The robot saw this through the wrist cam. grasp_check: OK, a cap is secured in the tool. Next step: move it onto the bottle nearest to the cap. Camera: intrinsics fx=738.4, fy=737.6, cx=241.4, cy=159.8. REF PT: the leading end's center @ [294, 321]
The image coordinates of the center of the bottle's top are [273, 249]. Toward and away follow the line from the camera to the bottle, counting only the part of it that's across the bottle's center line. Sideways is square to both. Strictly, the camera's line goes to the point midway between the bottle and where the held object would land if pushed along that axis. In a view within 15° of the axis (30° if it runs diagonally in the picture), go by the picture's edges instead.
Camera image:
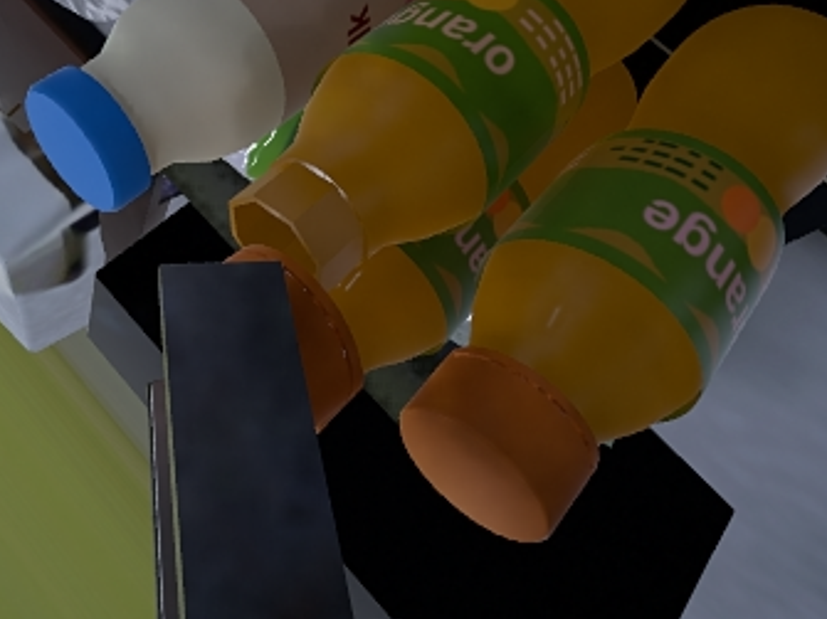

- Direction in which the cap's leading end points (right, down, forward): [0.74, -0.43, 0.51]
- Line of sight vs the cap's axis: 62.6°
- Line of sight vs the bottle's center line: 64.3°
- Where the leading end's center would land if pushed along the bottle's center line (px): [332, 285]
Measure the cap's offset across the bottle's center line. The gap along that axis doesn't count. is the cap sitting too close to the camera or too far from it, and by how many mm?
too close to the camera, 8.9 mm
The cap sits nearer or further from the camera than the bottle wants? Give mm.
Nearer, 8.9 mm.
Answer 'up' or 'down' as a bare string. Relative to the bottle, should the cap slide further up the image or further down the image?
up
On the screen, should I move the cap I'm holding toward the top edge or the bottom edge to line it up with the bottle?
top
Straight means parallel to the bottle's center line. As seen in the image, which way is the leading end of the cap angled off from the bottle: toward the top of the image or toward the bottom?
bottom
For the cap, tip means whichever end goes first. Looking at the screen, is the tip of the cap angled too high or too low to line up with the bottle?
Too low
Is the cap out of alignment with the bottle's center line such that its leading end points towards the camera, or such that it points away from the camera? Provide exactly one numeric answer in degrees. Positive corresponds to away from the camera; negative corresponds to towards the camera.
4.0
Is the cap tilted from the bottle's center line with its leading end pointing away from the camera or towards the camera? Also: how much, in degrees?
Away, 4.0°
